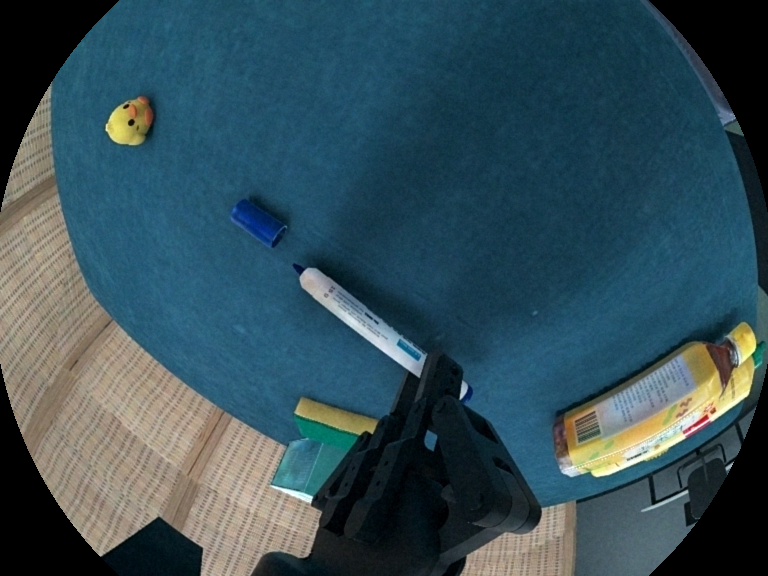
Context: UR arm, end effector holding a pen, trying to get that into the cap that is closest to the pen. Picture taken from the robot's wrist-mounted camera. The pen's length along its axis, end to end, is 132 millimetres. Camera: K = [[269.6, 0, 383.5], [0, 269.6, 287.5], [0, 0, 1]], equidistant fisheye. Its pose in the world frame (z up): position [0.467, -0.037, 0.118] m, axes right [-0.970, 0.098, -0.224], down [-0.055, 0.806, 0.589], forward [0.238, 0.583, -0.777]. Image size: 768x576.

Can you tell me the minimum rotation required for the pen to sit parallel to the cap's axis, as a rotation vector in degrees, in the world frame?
[-5, -6, 0]
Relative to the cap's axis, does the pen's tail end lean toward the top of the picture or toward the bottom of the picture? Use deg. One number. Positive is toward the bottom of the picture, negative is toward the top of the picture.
5
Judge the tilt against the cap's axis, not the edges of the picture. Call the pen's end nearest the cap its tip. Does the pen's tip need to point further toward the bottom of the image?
Yes
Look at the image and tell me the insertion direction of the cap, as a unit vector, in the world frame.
[0.78, -0.63, 0.00]
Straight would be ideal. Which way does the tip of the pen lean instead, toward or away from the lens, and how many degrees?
Away from the lens, 5°
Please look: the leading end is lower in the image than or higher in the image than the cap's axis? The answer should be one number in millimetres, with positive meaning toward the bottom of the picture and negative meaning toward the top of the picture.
8
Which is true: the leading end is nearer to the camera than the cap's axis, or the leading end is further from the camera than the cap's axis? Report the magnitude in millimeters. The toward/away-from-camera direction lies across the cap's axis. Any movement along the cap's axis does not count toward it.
Can't tell exactly from this view: probably between 1 mm nearer and 9 mm further. I'd look again from closer, or from another side.
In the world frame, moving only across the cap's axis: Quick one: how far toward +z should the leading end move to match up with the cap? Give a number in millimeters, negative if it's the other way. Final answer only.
-2
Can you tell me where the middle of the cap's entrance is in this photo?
(278, 237)
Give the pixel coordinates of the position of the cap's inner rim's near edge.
(276, 235)
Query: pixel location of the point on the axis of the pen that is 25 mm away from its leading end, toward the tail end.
(327, 292)
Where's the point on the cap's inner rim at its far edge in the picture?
(281, 239)
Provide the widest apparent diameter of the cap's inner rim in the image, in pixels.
25 px
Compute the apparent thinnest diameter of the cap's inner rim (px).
6 px
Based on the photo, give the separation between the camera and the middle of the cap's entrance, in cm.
15.2 cm
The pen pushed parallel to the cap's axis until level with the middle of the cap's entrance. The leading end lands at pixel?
(272, 250)
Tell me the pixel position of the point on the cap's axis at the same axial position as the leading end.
(300, 251)
